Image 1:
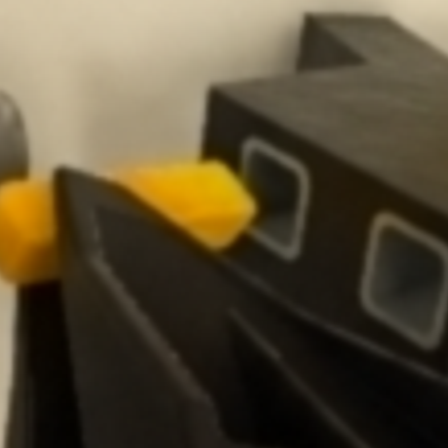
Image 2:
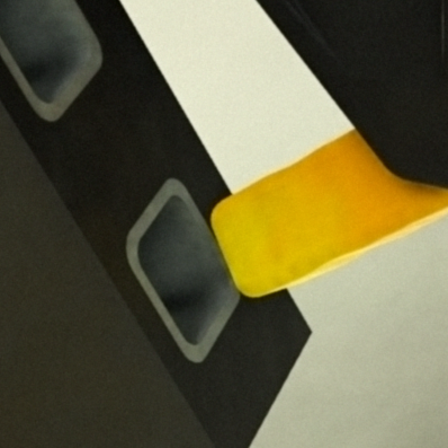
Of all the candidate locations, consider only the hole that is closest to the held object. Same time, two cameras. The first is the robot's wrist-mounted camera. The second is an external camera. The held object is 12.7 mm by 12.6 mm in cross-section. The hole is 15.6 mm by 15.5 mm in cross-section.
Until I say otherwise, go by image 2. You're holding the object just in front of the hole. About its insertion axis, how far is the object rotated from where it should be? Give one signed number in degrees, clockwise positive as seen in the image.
+25°
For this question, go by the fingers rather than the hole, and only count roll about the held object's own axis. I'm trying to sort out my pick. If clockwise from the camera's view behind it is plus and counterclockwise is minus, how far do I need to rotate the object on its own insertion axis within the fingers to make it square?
-5°
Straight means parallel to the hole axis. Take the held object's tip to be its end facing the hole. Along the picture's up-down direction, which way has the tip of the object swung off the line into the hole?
Downward
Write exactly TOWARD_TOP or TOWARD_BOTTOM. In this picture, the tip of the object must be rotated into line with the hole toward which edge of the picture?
TOWARD_TOP
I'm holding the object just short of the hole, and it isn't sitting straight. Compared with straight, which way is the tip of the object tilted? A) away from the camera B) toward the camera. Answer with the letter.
A
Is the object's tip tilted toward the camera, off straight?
No.
